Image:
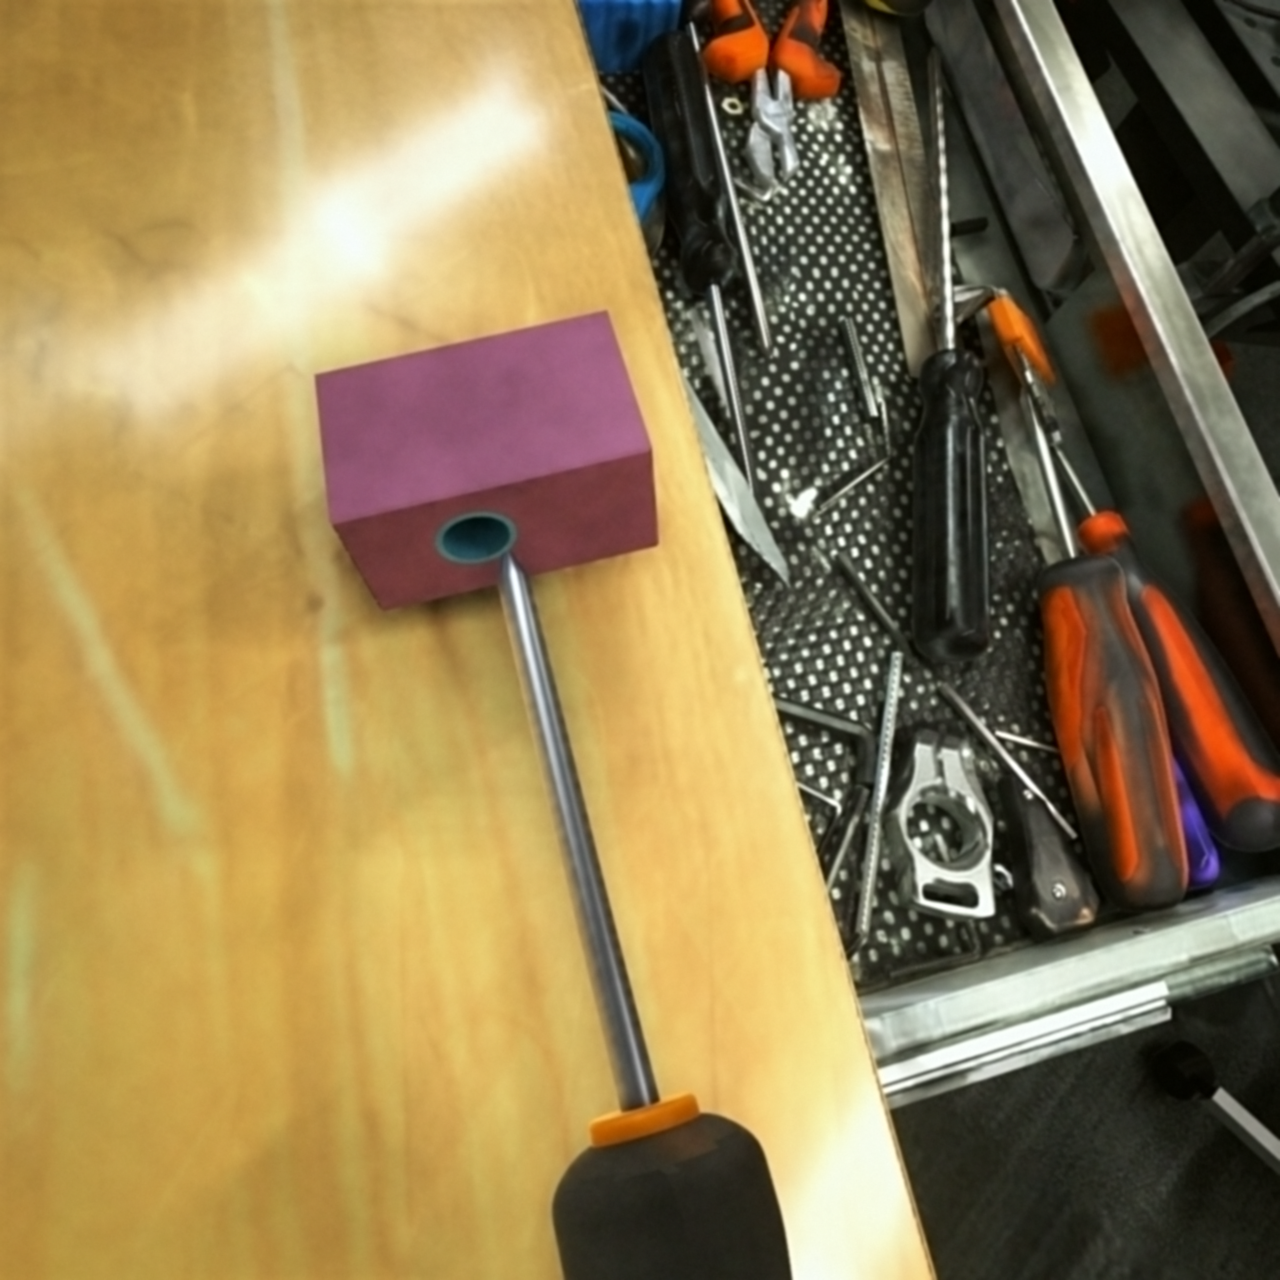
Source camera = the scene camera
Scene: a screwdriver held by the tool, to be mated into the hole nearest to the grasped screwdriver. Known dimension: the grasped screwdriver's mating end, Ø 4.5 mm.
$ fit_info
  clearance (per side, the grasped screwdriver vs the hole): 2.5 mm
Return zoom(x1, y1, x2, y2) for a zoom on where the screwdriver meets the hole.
zoom(370, 420, 760, 810)
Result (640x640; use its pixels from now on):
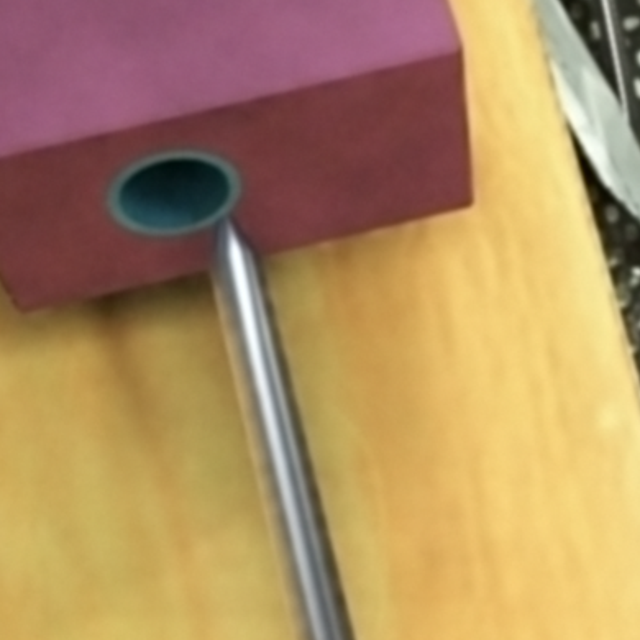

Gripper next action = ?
Swing the screwdriver's back end 7° toward the viewer, pivoting on its leading end. Move the screwdriver 4 mm to the left and 4 mm away from the viewer. Then push it straight in.
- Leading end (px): (225, 219)
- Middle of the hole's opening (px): (174, 194)
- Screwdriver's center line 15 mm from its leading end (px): (264, 383)
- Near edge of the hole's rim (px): (167, 159)
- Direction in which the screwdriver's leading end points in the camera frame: [-0.26, -0.89, 0.37]
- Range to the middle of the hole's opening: 13.6 cm

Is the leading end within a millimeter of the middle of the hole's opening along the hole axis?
No
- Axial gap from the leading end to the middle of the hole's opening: 6 mm
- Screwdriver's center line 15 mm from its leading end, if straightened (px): (258, 374)
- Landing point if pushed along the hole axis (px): (212, 160)
